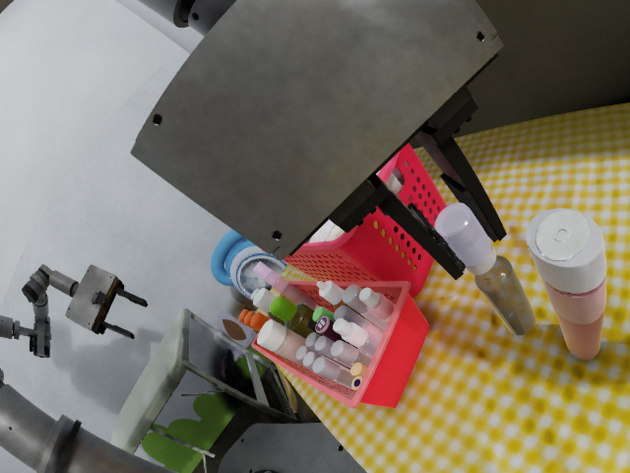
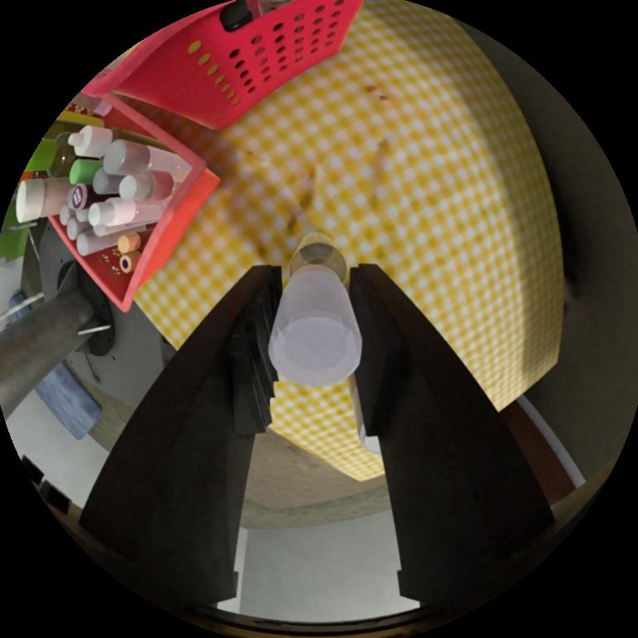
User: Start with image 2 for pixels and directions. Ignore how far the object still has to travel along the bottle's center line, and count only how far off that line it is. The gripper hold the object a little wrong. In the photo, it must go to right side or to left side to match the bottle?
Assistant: Right side

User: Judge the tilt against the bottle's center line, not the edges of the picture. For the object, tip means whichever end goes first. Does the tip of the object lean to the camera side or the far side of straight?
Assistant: It leans to the camera side, by 2°.

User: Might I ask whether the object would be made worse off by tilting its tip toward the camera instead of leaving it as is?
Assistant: Yes

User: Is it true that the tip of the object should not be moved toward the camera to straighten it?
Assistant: Yes

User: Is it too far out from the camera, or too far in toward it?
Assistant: Too far out from the camera, 2.5 mm.

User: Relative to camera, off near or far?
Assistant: Far

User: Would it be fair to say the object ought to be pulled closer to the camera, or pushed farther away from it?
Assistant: pulled
